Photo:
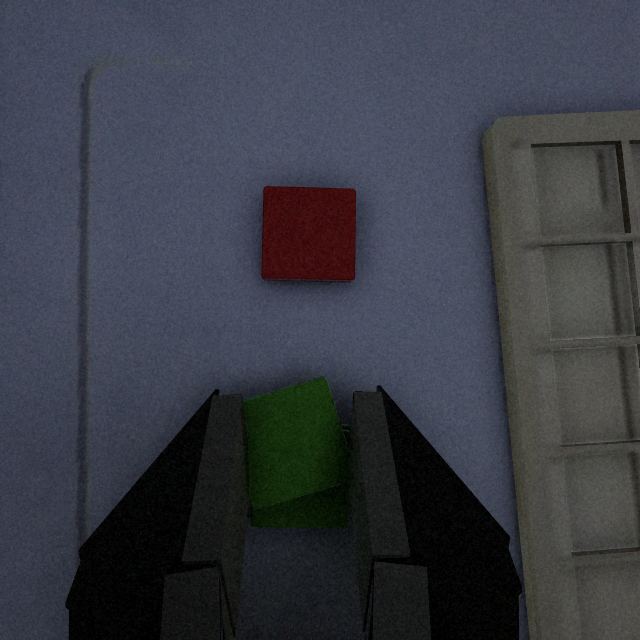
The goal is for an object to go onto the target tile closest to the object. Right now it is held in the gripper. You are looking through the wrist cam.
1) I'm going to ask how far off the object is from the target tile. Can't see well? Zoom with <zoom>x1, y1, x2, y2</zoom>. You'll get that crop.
<zoom>130, 260, 460, 590</zoom>
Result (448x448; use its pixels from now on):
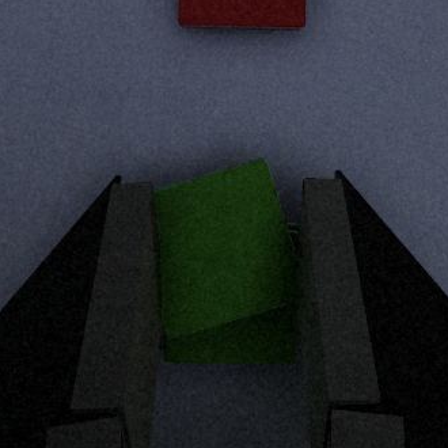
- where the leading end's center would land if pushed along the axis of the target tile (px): (217, 231)
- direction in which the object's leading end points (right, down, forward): [-0.02, -0.15, 0.99]
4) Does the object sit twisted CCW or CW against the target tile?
It sits twisted 19.3° CCW.
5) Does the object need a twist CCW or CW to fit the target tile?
It needs a 19.3° twist CW.
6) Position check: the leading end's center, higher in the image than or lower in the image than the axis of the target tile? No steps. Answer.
higher
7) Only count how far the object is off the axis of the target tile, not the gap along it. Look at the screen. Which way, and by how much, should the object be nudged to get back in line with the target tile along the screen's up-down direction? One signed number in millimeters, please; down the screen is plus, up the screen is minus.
+12.6 mm
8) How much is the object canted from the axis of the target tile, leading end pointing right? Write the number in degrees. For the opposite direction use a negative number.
1.3
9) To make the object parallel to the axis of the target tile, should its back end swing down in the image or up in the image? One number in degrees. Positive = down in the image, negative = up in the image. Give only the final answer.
-12.5
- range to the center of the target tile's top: 14.5 cm
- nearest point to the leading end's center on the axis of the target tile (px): (232, 319)
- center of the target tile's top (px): (231, 296)
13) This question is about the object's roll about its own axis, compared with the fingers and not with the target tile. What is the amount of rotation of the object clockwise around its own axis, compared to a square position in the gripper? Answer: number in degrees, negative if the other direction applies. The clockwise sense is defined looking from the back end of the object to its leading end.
-16.4
